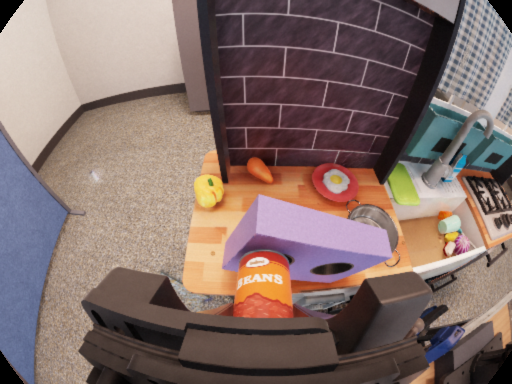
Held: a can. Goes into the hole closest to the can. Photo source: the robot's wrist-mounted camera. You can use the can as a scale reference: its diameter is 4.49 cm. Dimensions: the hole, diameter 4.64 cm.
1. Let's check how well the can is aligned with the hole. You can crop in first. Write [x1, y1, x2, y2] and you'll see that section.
[190, 230, 320, 360]
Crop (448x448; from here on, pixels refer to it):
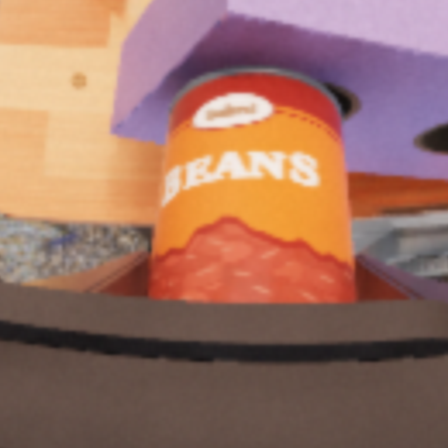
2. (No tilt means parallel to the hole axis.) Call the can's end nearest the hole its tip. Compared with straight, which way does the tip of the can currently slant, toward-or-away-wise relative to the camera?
Away from the camera
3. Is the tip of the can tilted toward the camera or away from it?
away
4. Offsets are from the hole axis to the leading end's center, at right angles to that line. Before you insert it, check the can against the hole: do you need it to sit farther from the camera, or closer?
Farther
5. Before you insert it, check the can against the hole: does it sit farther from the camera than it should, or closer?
Closer
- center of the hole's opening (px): (269, 106)
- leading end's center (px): (255, 123)
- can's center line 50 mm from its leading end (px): (251, 296)
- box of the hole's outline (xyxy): [187, 78, 352, 129]
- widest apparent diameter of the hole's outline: 165 px
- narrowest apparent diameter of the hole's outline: 51 px
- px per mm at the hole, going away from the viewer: 1.1
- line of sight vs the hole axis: 72 deg
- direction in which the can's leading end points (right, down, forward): [0.04, -0.50, 0.86]
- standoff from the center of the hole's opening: 10 mm
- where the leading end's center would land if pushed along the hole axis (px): (257, 88)
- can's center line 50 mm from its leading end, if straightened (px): (243, 315)
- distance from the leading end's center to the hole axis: 16 mm
